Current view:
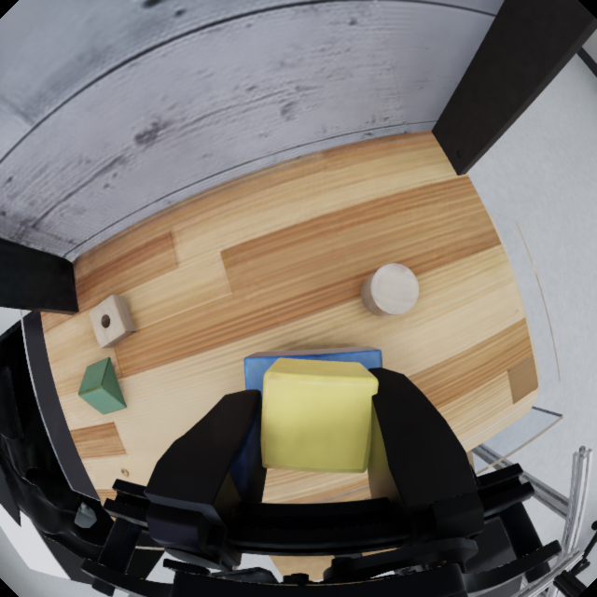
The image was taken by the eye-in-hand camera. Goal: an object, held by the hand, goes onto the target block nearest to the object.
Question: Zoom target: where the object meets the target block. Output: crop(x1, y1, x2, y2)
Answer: crop(170, 230, 460, 520)
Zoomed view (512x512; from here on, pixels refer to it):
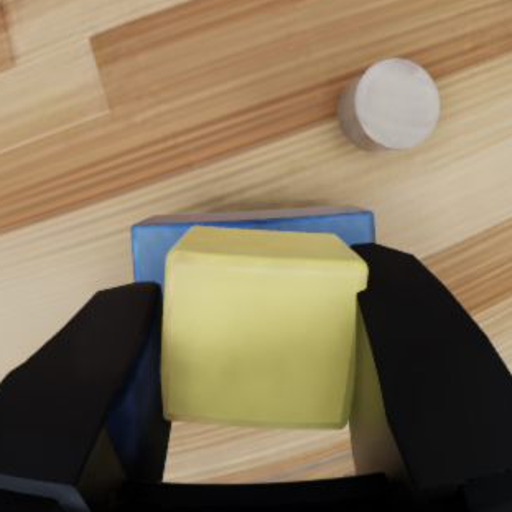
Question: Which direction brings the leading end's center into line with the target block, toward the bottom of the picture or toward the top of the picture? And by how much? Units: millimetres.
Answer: 0 mm
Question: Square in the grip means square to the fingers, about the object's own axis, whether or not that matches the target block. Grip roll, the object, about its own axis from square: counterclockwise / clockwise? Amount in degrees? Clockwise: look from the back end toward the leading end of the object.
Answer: Clockwise, 7 deg
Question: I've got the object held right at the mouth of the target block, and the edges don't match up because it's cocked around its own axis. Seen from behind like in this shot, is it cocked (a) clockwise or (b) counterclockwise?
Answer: a
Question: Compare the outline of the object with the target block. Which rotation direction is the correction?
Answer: Counterclockwise
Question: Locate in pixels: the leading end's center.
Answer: (259, 297)
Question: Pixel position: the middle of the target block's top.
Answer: (255, 277)
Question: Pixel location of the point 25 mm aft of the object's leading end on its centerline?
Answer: (260, 340)
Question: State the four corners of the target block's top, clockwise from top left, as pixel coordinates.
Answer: (128, 224), (375, 210), (378, 322), (137, 335)
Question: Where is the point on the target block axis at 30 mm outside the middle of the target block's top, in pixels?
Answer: (258, 312)
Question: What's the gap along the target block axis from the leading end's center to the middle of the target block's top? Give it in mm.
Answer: Hard to tell when looking along the axis: probably 7 to 20 mm. A look from the side would settle it.
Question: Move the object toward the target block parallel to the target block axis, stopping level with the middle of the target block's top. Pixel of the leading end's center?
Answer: (257, 279)
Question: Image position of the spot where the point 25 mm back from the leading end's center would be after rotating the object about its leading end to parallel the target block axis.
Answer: (262, 337)
